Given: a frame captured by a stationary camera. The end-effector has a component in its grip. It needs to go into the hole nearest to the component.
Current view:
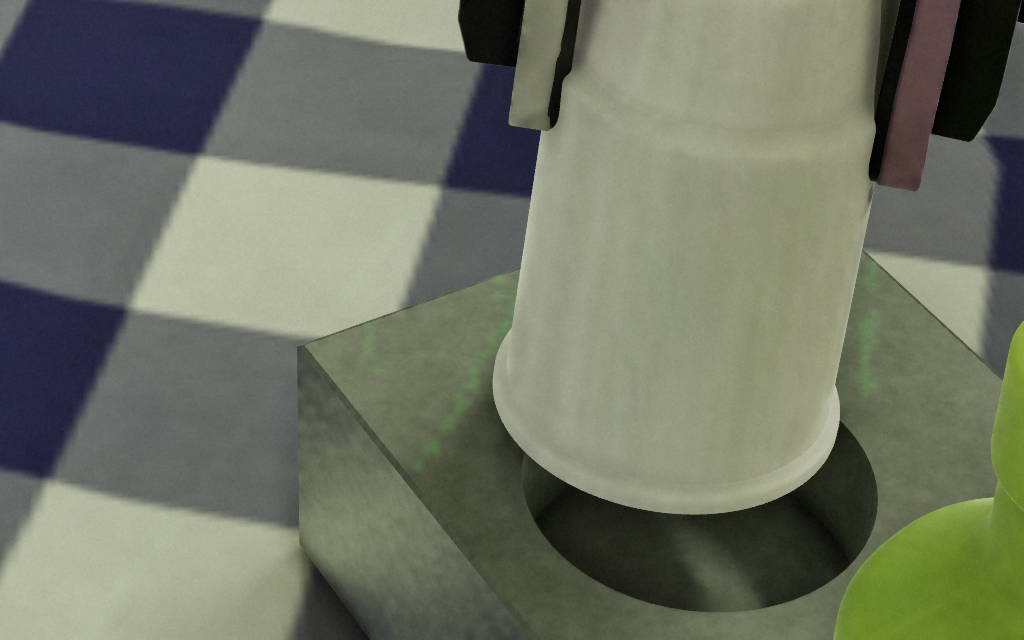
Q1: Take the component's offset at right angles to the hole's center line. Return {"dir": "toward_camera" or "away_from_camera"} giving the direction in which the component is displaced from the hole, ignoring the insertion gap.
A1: {"dir": "away_from_camera"}
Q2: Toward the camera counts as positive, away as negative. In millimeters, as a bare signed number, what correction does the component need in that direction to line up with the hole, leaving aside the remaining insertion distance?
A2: 7.5
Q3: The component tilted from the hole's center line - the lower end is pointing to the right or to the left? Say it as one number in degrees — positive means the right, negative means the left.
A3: -2
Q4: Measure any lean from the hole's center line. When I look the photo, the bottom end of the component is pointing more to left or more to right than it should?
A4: left
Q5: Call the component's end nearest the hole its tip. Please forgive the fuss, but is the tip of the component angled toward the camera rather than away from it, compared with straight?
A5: Yes
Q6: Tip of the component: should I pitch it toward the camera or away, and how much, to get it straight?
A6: Away, 4°
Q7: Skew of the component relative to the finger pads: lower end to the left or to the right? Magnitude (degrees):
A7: 0°
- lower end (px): (664, 400)
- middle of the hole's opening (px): (699, 480)
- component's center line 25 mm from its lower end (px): (692, 241)
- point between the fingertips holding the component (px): (711, 135)
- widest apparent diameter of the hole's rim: 357 px
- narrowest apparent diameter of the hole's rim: 246 px
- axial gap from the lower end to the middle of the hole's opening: 0.0060 m
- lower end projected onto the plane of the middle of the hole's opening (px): (660, 434)
